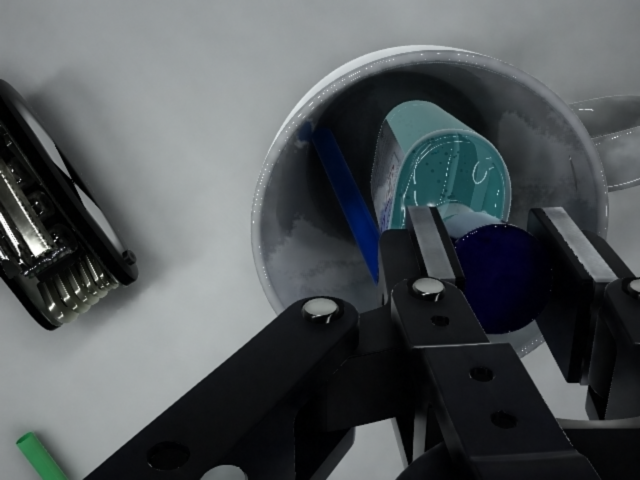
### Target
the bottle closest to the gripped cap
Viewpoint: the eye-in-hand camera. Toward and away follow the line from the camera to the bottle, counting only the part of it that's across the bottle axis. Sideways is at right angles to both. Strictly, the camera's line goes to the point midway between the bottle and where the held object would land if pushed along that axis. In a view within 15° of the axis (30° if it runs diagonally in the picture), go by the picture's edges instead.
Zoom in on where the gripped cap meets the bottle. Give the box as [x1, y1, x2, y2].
[360, 170, 570, 380]
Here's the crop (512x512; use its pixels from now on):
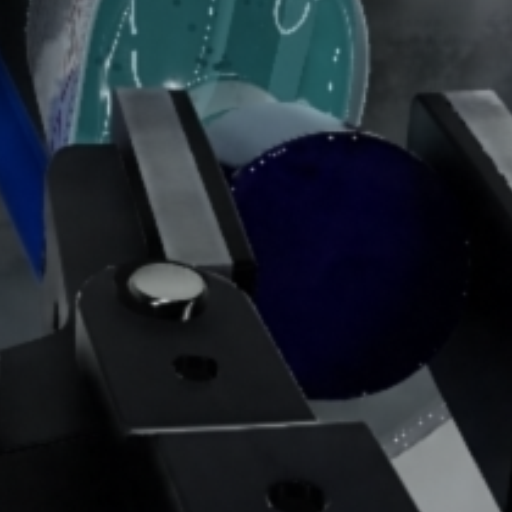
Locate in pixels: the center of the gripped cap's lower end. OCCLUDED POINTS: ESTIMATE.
(270, 215)
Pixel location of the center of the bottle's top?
(227, 152)
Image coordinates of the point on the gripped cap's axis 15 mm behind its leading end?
(305, 244)
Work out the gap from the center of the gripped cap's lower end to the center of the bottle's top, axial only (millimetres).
17.1
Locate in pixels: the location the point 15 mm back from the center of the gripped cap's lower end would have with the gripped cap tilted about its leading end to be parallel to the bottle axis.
(302, 269)
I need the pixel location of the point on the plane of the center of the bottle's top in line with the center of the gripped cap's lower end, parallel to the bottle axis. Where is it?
(240, 164)
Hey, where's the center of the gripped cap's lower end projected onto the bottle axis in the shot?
(256, 202)
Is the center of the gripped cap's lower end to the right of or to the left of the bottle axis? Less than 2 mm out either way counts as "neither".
neither
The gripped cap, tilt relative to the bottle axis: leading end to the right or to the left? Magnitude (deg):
5° left
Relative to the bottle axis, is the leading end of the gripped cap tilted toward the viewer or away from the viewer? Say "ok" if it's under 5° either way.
away
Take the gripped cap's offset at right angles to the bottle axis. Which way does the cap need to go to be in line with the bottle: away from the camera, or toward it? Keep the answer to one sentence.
It needs to go toward the camera.
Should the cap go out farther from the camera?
No
